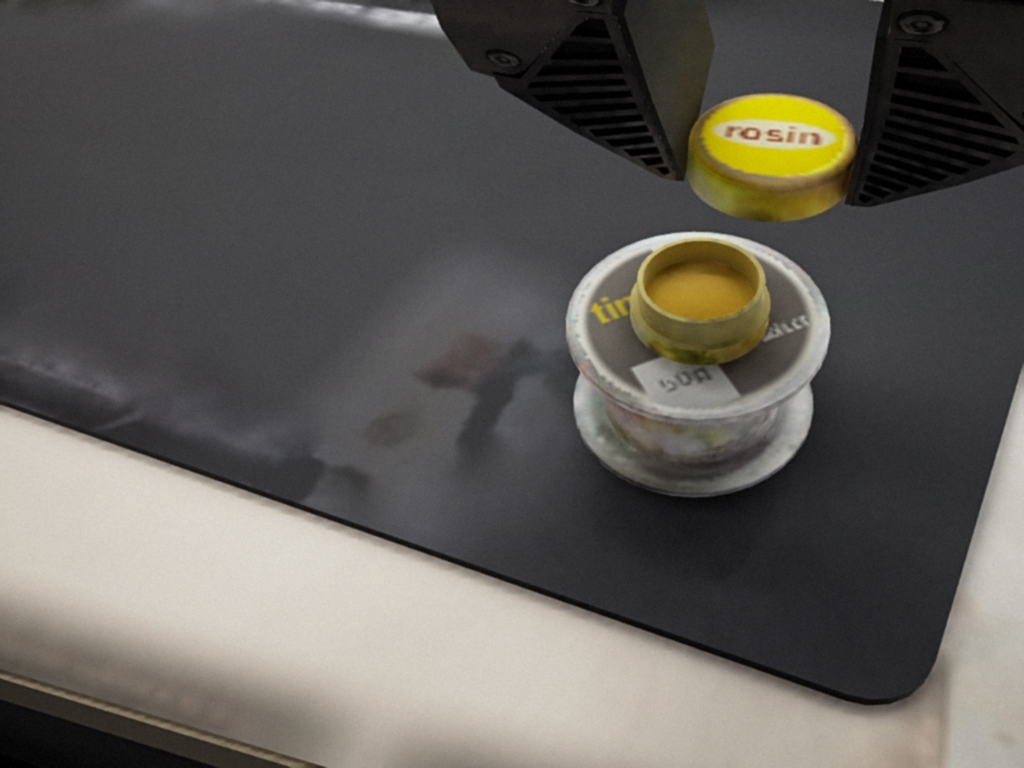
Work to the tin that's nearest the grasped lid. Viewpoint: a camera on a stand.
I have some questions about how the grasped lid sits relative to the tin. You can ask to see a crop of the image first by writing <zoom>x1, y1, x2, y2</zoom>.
<zoom>580, 20, 990, 430</zoom>
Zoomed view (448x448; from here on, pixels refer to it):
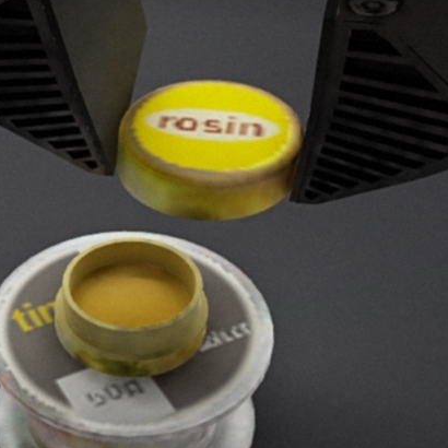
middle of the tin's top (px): [131, 282]
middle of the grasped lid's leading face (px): [205, 165]
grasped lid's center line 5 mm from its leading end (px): [208, 140]
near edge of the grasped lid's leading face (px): [202, 220]
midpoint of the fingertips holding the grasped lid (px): [216, 111]
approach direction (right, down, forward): [0.11, 0.65, 0.75]
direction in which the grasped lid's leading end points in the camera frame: [0.10, 0.66, 0.74]
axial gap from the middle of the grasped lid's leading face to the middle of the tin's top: 27.4 mm
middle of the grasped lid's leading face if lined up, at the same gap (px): [138, 166]
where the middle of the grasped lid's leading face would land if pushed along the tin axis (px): [191, 282]
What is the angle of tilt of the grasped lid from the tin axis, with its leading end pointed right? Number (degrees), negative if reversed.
-1
